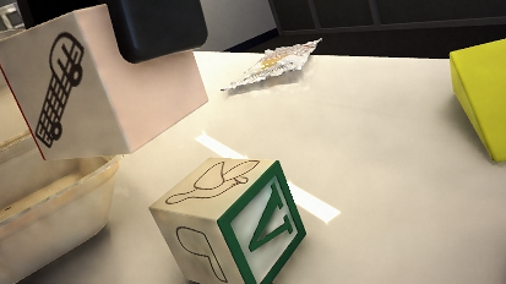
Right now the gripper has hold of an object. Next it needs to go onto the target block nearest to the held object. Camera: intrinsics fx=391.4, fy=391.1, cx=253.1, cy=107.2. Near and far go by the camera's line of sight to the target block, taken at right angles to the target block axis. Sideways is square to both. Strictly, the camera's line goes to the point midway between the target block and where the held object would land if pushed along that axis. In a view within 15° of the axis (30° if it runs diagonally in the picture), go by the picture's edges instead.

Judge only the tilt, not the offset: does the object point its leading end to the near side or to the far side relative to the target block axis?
Near side

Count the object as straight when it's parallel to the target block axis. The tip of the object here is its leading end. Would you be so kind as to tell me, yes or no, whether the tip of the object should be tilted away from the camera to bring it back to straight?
Yes

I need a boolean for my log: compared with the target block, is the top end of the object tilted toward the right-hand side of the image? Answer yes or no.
yes

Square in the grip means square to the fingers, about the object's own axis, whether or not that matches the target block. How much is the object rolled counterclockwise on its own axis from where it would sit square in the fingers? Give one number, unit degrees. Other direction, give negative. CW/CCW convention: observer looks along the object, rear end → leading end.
8.3

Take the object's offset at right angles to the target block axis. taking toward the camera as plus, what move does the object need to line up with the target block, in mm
-12.0 mm

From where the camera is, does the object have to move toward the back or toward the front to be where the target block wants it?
back

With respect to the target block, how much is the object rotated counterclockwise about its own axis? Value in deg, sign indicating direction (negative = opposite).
10.4

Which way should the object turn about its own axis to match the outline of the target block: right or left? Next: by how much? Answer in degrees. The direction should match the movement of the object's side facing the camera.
Left, 10.4°

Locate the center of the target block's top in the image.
(213, 183)

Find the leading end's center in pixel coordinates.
(130, 130)

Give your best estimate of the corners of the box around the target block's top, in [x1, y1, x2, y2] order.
[146, 155, 279, 222]

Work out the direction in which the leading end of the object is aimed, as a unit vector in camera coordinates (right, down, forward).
[0.29, 0.92, 0.27]

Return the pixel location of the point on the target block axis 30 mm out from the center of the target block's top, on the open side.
(175, 95)

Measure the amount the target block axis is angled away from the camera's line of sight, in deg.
64.1°

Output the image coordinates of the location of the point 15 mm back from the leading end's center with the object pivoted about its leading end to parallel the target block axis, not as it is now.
(103, 74)

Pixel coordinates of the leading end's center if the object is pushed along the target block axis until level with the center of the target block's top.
(175, 223)
